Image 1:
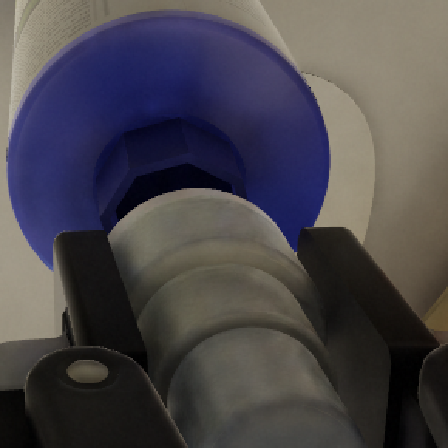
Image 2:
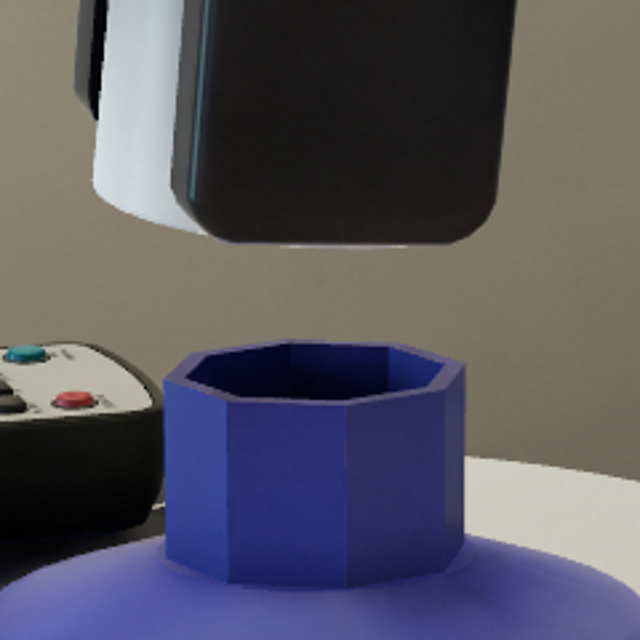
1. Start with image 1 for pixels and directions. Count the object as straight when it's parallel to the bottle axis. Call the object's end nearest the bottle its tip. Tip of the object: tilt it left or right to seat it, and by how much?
Right by 5°

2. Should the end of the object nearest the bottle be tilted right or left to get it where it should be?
right

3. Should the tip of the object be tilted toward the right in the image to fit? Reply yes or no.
yes

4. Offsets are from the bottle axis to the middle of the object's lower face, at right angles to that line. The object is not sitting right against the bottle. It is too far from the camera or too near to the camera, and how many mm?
Too far from the camera, by 2.5 mm.

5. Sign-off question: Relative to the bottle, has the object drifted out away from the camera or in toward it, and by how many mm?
Out away from the camera, 2.5 mm

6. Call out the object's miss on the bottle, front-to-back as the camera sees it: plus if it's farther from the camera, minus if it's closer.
+2.5 mm

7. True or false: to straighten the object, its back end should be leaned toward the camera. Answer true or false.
false
